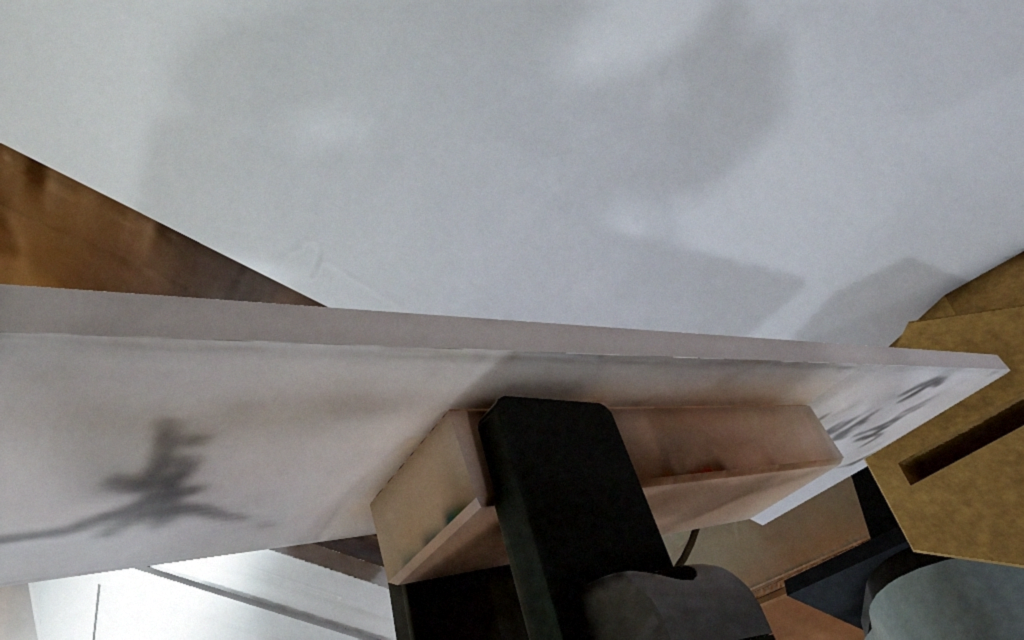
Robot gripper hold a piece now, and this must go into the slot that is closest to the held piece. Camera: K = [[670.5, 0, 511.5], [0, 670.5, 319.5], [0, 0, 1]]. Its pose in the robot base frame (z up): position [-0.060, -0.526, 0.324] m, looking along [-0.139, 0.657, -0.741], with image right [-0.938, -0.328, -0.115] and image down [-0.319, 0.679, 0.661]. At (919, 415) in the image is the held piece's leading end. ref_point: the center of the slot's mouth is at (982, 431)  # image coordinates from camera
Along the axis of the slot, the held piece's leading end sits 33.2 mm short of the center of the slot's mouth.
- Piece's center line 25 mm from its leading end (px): (882, 417)
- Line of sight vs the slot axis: 27°
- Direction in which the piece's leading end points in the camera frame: [0.80, 0.06, 0.60]
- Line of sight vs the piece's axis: 22°
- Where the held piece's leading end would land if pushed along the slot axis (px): (976, 430)
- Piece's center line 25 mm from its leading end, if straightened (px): (871, 402)
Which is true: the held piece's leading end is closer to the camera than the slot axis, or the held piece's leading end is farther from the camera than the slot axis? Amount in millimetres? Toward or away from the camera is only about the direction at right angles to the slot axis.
1.9 mm farther
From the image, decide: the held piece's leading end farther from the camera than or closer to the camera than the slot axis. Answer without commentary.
Farther
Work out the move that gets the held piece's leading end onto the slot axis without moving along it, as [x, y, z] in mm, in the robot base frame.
[-0.6, -1.6, 1.1]
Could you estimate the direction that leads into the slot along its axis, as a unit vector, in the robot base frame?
[-0.94, 0.17, -0.29]
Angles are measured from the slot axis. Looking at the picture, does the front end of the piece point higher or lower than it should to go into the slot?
higher
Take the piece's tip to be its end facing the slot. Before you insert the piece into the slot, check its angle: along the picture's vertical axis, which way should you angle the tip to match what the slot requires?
Down
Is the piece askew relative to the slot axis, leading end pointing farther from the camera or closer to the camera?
Farther
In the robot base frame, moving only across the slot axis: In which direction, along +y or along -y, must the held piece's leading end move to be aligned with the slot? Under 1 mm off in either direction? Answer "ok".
-y
